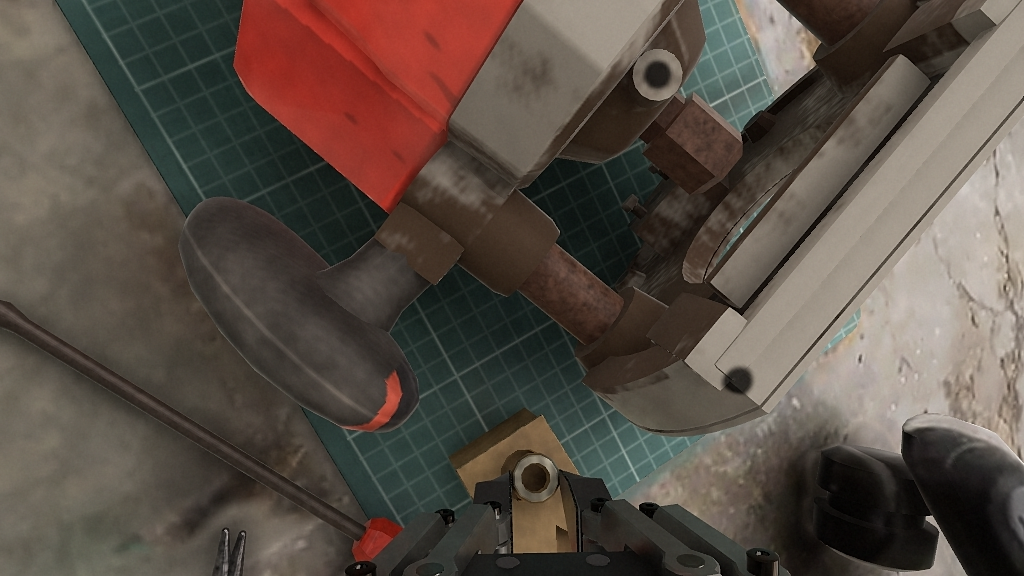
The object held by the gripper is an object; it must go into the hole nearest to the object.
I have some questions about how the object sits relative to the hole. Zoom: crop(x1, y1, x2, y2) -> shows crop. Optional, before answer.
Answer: crop(470, 390, 600, 520)
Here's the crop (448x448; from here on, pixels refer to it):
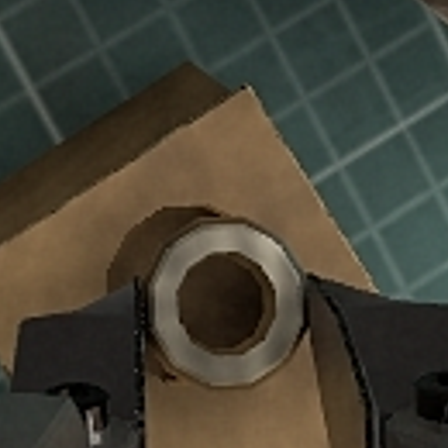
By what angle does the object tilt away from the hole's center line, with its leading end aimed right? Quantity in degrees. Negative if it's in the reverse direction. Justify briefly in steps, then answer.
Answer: Leading end at (221, 303)
10 mm back along its center line: (225, 303)
If it were straight, that would be at (233, 306)
The difference has a component of 7.6 px left
At about 9.09 px/mm, that's 7.6 / 9.09 = 0.8 mm
Its back end leans asin(0.8 / 10) = 5° that way, so its leading end points right
So: 5
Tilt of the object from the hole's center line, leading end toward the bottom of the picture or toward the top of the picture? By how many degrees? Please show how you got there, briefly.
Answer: Leading end at (221, 303)
10 mm back along its center line: (225, 303)
If it were straight, that would be at (233, 306)
The difference has a component of 2.6 px toward the top of the picture
At about 9.64 px/mm, that's 2.6 / 9.64 = 0.3 mm
Its back end leans asin(0.3 / 10) = 2° that way, so its leading end points toward the bottom of the picture
So: down, 2°
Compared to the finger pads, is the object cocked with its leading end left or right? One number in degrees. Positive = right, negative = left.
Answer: 0
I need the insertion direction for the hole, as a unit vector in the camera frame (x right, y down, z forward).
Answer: [-0.09, 0.28, 0.96]
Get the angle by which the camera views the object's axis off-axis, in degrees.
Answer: 3°
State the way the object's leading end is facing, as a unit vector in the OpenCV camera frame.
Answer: [-0.01, 0.31, 0.95]
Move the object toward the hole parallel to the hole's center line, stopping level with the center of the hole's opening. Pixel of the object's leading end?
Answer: (217, 302)
